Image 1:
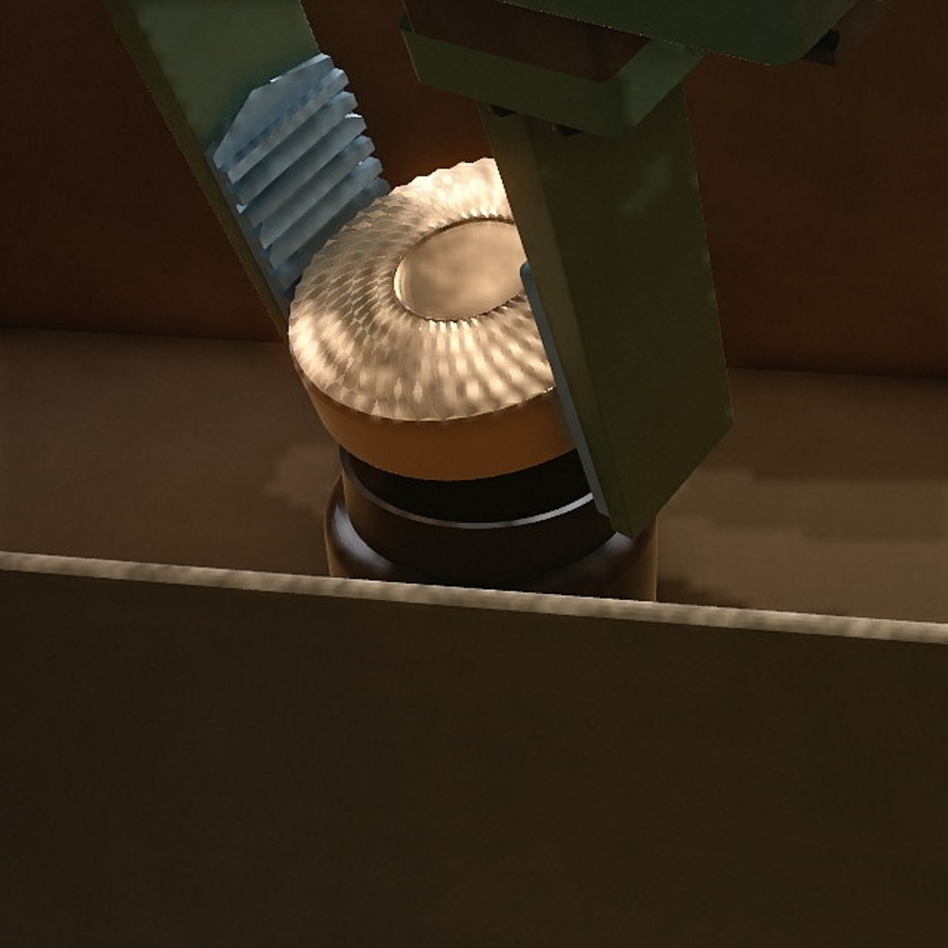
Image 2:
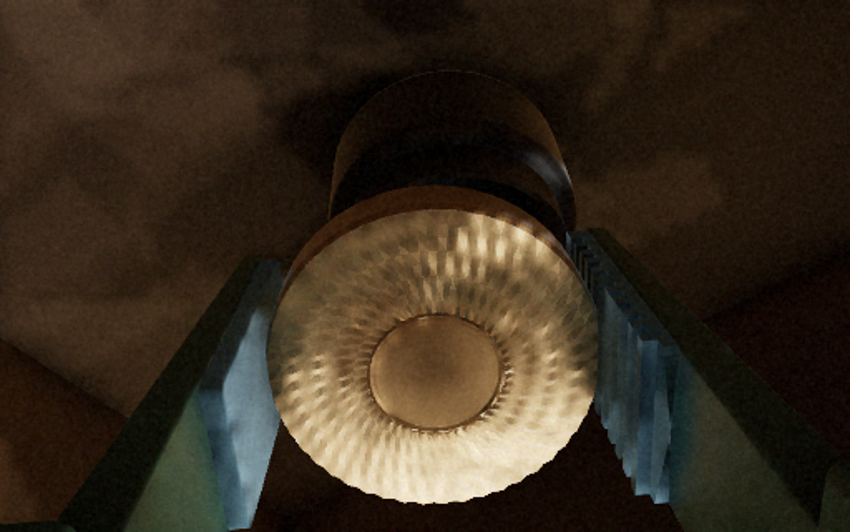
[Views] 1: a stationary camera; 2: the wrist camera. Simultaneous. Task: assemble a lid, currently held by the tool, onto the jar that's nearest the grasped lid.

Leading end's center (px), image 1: (491, 337)
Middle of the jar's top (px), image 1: (486, 438)
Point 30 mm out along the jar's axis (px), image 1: (477, 268)
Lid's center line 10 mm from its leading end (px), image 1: (473, 287)
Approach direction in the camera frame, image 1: [0.05, 0.81, 0.58]
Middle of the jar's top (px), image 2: (457, 270)
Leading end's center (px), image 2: (432, 335)
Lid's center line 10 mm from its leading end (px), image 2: (434, 363)
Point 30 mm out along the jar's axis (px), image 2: (471, 380)
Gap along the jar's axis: 2.24 cm
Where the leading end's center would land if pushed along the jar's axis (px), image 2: (426, 257)
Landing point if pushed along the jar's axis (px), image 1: (497, 463)

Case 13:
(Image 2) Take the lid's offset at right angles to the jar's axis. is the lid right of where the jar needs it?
no

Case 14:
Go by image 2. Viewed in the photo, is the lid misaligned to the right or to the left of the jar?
Left

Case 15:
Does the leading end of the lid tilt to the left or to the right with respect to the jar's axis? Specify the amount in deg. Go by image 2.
1° left

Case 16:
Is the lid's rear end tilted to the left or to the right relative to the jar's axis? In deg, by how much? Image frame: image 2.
1° right

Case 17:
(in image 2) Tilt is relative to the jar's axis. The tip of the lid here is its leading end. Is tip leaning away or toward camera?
away

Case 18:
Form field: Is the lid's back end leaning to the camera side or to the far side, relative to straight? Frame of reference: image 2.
The back end leans 17° to the camera side.

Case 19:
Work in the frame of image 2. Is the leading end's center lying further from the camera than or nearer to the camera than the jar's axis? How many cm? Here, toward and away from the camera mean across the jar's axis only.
0.42 cm nearer

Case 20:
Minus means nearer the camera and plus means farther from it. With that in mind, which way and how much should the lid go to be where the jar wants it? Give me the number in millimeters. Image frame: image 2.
+4.2 mm

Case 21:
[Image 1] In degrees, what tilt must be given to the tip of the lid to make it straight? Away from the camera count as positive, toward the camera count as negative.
-12°

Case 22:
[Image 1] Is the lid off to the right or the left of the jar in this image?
The right

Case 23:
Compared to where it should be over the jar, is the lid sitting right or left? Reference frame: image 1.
right
